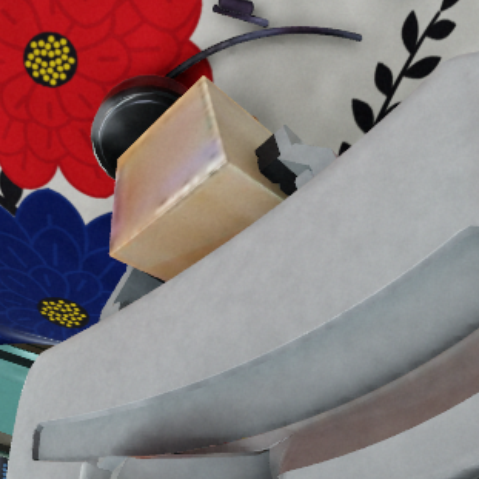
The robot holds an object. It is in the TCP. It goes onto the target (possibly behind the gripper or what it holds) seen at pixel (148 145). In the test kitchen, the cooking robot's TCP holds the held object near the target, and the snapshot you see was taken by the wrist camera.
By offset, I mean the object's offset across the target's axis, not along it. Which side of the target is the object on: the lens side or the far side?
the lens side
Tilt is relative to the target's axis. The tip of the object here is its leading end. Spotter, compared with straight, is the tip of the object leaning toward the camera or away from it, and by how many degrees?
Toward the camera, 8°
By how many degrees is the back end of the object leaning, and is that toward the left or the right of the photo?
2°, toward the right.
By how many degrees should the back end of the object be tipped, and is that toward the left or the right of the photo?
2°, toward the left.
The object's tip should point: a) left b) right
b
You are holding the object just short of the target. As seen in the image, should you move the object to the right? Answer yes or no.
No
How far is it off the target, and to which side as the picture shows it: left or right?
27.4 mm to the right
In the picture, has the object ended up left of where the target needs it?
No
